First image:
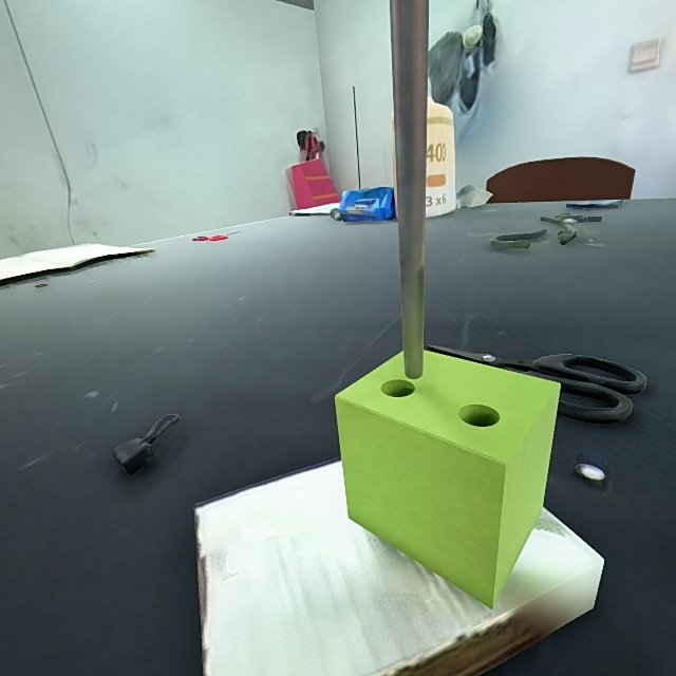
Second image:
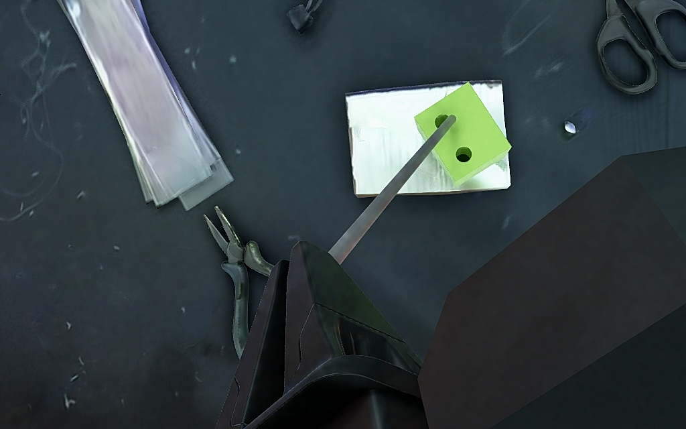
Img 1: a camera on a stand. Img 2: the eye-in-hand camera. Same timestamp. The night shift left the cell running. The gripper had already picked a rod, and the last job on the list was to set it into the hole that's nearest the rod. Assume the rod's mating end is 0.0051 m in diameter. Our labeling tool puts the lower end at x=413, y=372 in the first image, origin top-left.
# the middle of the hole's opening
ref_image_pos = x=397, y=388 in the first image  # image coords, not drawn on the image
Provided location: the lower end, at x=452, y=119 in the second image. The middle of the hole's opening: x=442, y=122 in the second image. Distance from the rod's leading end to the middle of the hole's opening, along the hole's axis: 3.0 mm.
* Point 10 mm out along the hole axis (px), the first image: x=396, y=354
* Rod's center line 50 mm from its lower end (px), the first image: x=412, y=197
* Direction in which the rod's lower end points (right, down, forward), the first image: [0.15, 0.68, 0.72]
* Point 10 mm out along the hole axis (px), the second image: x=442, y=118
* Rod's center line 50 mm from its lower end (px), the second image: x=435, y=138
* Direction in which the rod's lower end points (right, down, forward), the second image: [0.32, -0.33, 0.89]
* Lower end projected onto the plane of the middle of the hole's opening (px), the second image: x=452, y=120
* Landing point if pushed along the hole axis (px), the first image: x=413, y=382
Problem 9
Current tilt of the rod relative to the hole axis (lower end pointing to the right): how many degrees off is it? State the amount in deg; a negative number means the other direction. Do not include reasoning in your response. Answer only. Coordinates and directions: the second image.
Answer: 10
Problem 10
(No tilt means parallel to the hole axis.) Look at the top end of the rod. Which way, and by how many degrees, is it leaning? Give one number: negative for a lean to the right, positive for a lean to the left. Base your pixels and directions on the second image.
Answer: +10°
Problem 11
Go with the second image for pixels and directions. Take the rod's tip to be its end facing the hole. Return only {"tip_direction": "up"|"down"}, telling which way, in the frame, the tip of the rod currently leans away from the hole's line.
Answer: {"tip_direction": "up"}
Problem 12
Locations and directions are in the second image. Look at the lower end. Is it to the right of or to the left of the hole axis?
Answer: Right
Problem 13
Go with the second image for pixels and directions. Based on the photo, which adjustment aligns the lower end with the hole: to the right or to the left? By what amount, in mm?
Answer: Left, 5.2 mm
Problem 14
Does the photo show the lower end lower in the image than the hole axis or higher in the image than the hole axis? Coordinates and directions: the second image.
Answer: Higher
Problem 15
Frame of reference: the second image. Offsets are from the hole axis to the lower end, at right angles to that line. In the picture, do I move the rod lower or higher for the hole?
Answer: Move it lower in the picture.
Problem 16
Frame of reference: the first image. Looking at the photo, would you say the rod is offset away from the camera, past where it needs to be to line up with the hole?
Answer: Yes
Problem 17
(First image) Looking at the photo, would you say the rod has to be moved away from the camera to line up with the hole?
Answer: No
